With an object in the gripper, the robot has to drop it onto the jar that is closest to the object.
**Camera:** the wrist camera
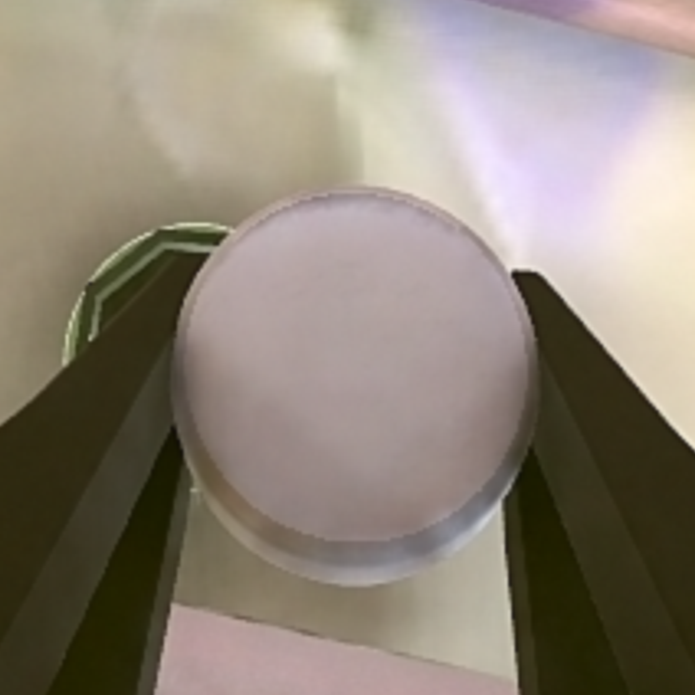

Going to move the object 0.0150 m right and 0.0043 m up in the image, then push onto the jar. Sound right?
Not yet. That move goes the wrong way. Swing the object's back end 5° right and 16° down in the image, pivoting on its lower end. Move the object 0.0150 m left and 0.0043 m up in the image. Then guide it straight on.
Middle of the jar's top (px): (191, 347)
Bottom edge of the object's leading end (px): (354, 586)
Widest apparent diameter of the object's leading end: 365 px
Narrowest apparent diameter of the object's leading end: 349 px
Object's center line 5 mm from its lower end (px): (354, 366)
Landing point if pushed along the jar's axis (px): (327, 389)
